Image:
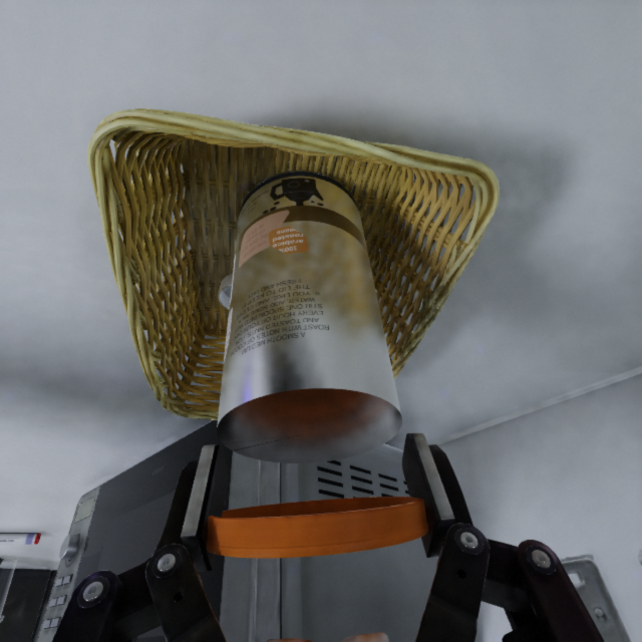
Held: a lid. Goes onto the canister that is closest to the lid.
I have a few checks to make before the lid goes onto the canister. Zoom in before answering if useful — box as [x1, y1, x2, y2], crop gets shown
[170, 270, 480, 580]
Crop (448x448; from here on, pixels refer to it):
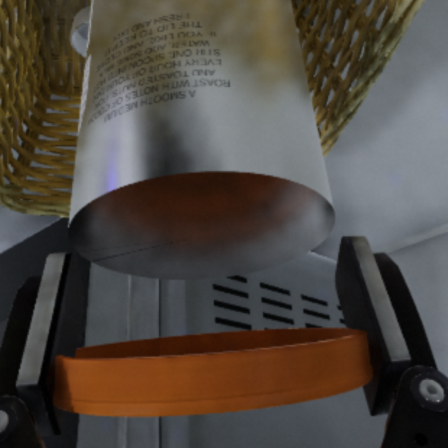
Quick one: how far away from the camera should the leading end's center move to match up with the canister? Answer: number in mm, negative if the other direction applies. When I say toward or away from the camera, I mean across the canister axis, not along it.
-3.6
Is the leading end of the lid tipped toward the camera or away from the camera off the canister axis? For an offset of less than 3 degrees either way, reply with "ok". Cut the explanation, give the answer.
Toward
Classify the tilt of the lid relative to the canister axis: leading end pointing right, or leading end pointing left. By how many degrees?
0 degrees
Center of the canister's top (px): [203, 235]
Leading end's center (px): [211, 340]
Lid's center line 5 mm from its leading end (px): [213, 363]
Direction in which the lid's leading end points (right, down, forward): [-0.07, -0.93, 0.37]
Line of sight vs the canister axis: 68 degrees
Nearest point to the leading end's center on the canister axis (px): [208, 337]
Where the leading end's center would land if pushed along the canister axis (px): [206, 240]
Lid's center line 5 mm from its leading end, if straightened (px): [213, 362]
